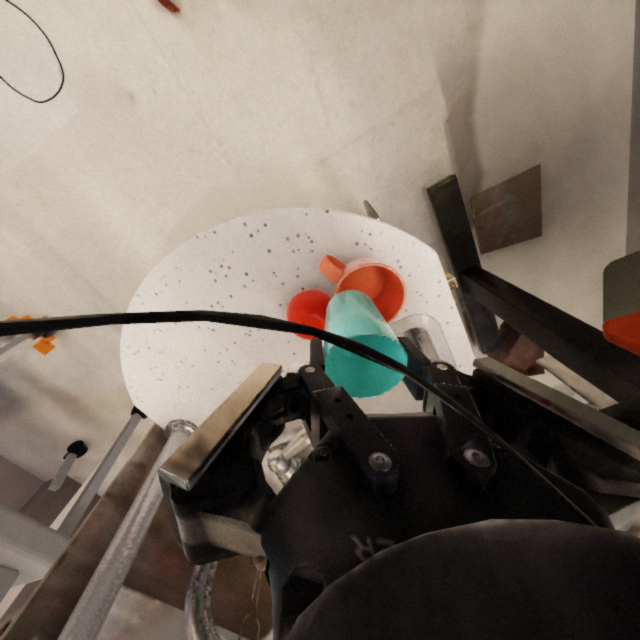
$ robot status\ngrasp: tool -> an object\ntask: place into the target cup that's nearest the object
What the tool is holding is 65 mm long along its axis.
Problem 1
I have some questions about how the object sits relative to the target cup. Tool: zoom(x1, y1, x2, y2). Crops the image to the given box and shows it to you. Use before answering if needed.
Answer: zoom(250, 220, 450, 420)
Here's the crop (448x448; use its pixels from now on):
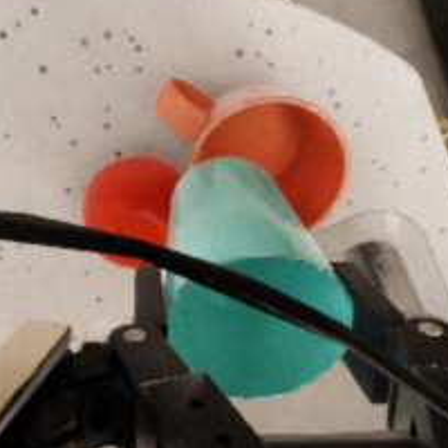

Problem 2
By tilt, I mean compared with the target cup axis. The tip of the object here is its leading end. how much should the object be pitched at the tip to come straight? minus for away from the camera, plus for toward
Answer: -4°

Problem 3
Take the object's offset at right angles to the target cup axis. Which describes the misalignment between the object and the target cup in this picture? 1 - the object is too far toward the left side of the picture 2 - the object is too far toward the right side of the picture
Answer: 1

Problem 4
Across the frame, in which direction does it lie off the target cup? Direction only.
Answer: left
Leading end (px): (224,203)
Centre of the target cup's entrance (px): (268,176)
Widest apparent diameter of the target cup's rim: 155 px
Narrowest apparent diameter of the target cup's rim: 135 px
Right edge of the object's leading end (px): (276,187)
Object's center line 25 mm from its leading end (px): (234,244)
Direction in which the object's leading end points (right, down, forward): [-0.02, -0.53, 0.85]
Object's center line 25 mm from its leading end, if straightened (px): (232,239)
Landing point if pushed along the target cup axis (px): (221,190)
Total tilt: 4°
